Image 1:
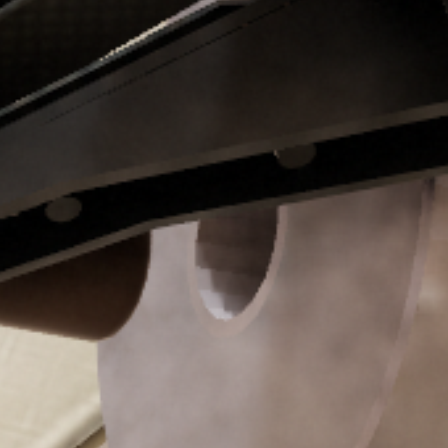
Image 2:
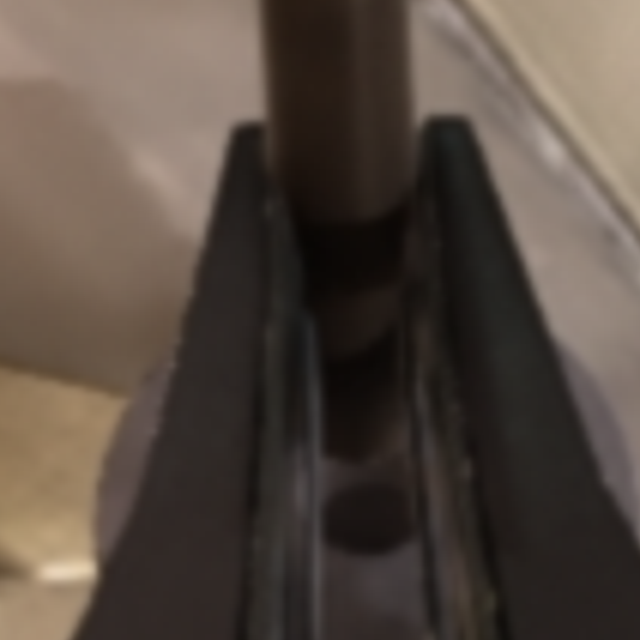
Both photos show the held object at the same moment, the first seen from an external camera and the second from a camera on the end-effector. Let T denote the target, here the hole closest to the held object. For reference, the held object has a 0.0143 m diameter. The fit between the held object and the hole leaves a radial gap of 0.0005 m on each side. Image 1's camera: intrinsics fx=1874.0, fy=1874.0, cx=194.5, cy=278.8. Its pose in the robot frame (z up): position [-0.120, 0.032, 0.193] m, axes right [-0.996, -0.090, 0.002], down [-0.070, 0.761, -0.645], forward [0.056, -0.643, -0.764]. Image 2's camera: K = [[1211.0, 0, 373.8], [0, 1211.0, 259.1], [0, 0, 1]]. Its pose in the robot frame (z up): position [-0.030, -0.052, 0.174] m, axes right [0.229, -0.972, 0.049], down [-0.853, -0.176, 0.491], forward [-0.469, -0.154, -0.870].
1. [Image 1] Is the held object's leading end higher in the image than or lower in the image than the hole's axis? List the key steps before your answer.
Leading end at [123, 263], hole at [235, 232]
Gap along the axis ≈ 8.5 mm
Pushed straight in, it lands at [210, 277]
Its miss has a component of 48.0 px toward the bottom of the picture
Scale that way ≈ 11.39 px/mm
Offset = 48.0 / 11.39 = 4.2 mm
Answer: lower
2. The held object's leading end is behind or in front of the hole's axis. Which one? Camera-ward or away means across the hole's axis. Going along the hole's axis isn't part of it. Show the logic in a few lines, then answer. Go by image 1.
Image 1: leading end at [123, 263], hole at [235, 232]
Image 2: leading end at [356, 410], hole at [367, 490]
Let g be the gap along the axis, d the offset away from image 1's camera, and s the offset downward in image 1
s ≈ 4.2 mm
In image 1 it looks 9.1 mm out along the axis: 0.89 g + 0.45 d - 0.01 s = 9.1
In image 2 it looks -0.6 mm across the axis (right is positive): 0.71 d - 0.7 s = -0.6
Solving: g = 8.6 mm, d = 3.3 mm
Answer: behind
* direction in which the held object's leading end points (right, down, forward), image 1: [0.89, 0.15, 0.43]
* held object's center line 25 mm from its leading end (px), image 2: [349, 278]
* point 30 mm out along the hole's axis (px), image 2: [358, 347]
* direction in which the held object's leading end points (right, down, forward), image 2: [0.02, 0.58, 0.82]
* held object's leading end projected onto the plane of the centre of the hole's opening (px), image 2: [359, 446]
